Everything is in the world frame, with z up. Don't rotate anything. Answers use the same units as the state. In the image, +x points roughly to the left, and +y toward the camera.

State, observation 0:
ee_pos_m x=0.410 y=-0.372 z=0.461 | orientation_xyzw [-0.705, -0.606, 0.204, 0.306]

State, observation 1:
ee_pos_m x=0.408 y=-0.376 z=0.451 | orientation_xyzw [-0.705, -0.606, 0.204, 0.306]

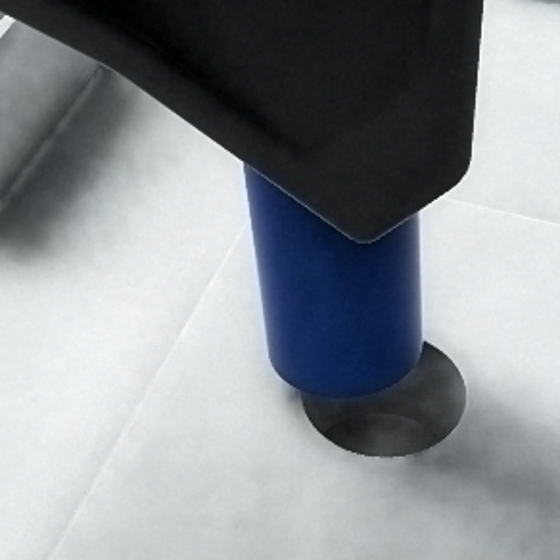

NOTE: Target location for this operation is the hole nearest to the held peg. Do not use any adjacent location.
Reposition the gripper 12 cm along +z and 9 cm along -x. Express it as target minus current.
x=-0.090 y=0.000 z=0.120

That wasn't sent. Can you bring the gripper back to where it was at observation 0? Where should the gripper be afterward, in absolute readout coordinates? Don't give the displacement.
x=0.410 y=-0.372 z=0.461

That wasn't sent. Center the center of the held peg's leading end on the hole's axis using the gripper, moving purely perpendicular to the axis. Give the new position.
x=0.405 y=-0.372 z=0.451
